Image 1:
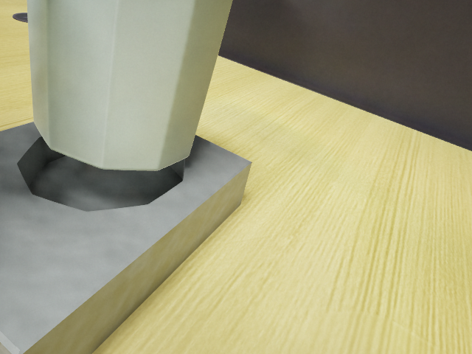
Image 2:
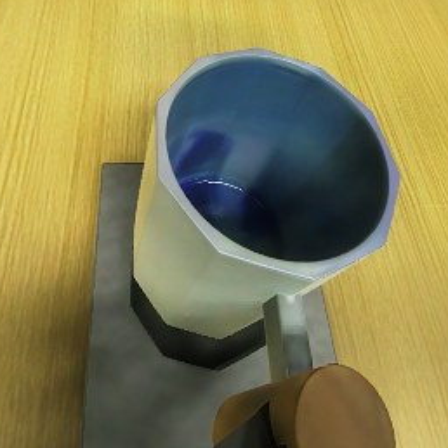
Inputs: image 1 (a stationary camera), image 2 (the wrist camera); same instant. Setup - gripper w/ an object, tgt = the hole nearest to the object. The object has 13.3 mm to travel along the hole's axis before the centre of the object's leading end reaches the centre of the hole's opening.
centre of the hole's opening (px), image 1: x=109, y=158
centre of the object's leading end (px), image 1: x=120, y=131
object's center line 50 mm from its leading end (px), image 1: x=132, y=38
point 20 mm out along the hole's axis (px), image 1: x=108, y=126
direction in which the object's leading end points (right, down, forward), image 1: [-0.30, 0.81, 0.51]
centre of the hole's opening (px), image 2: x=211, y=269
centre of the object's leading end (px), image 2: x=211, y=244
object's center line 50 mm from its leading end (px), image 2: x=237, y=205
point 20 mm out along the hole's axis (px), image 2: x=218, y=262
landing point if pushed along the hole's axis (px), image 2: x=207, y=250
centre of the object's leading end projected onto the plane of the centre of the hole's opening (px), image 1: x=121, y=151

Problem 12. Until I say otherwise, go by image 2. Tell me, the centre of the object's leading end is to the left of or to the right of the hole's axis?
left

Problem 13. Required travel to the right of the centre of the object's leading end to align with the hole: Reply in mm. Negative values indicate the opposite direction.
3

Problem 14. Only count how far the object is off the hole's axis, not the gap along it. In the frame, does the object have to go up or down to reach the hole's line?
It has to go down in the frame.

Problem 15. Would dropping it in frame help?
Yes

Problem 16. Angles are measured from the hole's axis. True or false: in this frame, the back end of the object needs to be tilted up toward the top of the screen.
False

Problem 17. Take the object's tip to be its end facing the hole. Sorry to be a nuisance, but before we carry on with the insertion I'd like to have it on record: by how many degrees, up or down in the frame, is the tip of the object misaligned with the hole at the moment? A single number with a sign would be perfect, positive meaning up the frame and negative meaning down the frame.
-7°

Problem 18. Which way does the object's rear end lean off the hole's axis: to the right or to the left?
right

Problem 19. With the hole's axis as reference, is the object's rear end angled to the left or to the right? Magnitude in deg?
right, 3°

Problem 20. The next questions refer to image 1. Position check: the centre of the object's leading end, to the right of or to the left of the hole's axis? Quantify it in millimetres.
right, 6 mm

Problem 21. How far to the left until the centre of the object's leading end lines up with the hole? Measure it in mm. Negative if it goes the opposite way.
6
